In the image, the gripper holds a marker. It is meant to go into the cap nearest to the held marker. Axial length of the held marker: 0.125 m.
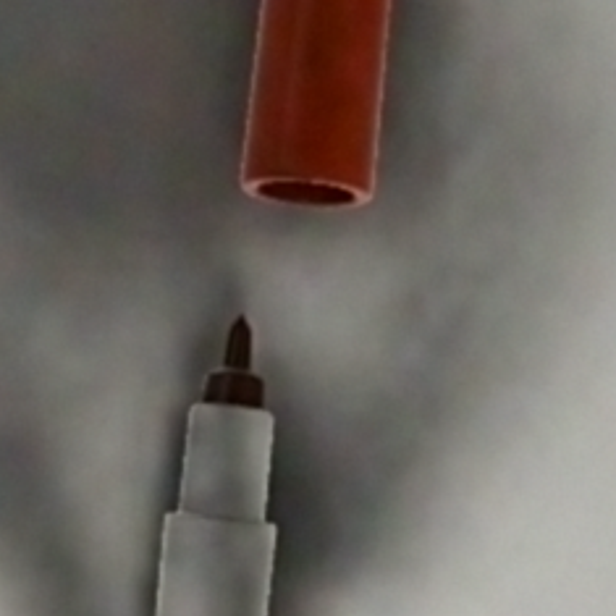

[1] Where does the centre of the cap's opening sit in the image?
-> [305, 193]
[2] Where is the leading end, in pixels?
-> [242, 312]
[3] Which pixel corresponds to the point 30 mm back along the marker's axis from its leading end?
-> [218, 548]
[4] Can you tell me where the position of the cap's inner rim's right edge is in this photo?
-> [354, 198]
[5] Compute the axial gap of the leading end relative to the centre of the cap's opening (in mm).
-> 14.1 mm
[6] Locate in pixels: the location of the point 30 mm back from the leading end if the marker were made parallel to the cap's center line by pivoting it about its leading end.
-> [220, 547]
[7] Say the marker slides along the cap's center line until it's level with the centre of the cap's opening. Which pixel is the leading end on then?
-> [253, 191]
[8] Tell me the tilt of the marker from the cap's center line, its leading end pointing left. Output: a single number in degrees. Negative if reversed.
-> -1
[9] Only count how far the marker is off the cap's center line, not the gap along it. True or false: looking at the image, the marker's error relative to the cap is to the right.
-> False
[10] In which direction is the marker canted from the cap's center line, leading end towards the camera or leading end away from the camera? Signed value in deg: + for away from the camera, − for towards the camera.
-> +5
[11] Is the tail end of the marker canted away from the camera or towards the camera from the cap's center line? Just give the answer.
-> towards
